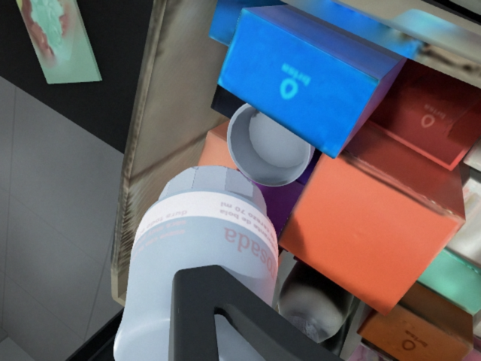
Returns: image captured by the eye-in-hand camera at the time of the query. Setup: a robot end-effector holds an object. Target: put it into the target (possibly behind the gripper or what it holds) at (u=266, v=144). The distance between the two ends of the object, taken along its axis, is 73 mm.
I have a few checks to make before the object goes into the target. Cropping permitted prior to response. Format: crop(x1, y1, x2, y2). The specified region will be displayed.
crop(80, 20, 360, 300)
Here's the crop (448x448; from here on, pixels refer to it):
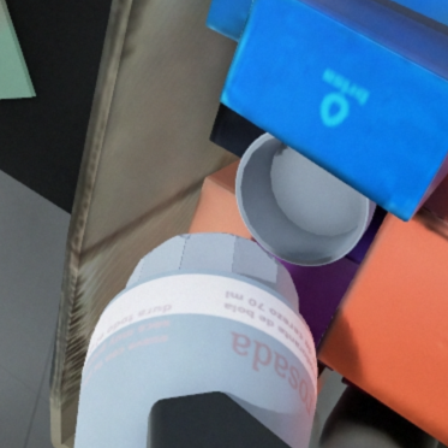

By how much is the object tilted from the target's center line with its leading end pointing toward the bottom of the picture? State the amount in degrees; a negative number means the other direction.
-11

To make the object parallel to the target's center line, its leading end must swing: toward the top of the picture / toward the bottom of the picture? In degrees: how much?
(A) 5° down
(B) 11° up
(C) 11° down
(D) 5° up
C

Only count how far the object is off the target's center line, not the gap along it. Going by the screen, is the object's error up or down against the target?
The error is down on the screen.

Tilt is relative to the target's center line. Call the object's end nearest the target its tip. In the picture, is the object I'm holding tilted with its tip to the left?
Yes

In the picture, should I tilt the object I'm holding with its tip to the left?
No
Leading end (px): (212, 300)
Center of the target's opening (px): (298, 198)
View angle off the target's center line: 30°
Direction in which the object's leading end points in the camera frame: [0.04, -0.59, 0.81]

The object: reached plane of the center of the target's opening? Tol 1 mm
No
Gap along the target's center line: 73.9 mm
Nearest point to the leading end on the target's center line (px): (190, 279)
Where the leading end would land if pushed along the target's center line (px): (315, 214)
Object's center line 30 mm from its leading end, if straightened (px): (148, 354)
